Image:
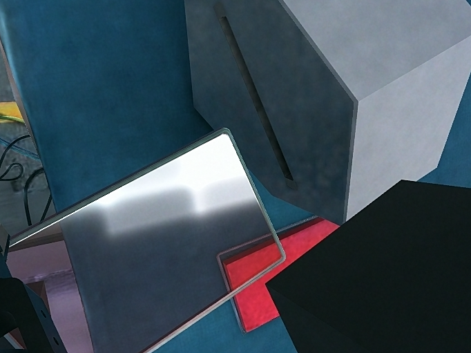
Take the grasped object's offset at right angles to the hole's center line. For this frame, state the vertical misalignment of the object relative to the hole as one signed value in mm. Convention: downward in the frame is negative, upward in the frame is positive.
-36.1 mm
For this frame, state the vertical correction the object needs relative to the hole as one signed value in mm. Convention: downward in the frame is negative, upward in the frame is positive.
+36.1 mm
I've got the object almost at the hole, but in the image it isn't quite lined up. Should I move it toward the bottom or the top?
top
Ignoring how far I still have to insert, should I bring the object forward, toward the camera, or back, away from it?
I should bring it forward.
